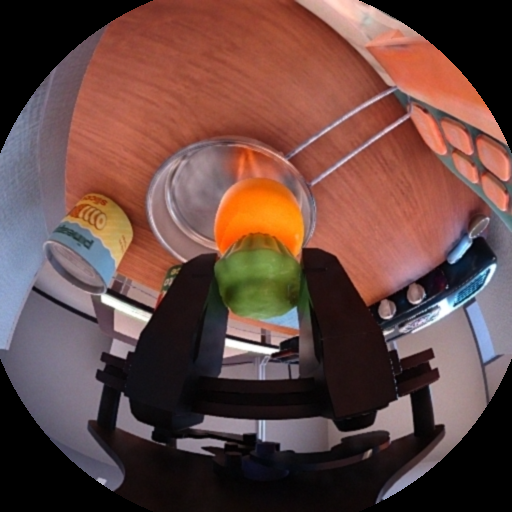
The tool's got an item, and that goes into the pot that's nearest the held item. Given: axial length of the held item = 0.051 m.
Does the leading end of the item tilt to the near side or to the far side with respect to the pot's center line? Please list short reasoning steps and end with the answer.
Leading end at (259, 212)
50 mm back along its center line: (257, 306)
If it were straight, that would be at (260, 309)
The difference has a component of 2.5 px to the near side
At about 1.48 px/mm, that's 2.5 / 1.48 = 1.7 mm
Its rear end leans asin(1.7 / 50) = 2° that way, so its leading end points to the far side
Answer: far side
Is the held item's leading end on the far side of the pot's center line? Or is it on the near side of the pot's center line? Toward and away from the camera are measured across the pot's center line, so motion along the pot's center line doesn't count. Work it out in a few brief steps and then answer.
Leading end at (259, 212), pot at (227, 227)
Gap along the axis ≈ 5.8 mm
Pushed straight in, it lands at (259, 206)
Its miss has a component of 24.2 px to the near side
Scale that way ≈ 1.5 px/mm
Offset = 24.2 / 1.5 = 16.1 mm
Answer: near side
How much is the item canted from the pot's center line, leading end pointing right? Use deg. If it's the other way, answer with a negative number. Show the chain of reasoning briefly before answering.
Leading end at (259, 212)
50 mm back along its center line: (257, 306)
If it were straight, that would be at (260, 309)
The difference has a component of 3.2 px left
At about 3.27 px/mm, that's 3.2 / 3.27 = 1.0 mm
Its rear end leans asin(1.0 / 50) = 1° that way, so its leading end points right
Answer: +1
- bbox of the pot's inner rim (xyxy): [149, 145, 311, 275]
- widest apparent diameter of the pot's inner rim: 162 px
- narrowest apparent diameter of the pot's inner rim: 129 px
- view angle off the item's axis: 33°
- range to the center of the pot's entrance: 10.7 cm
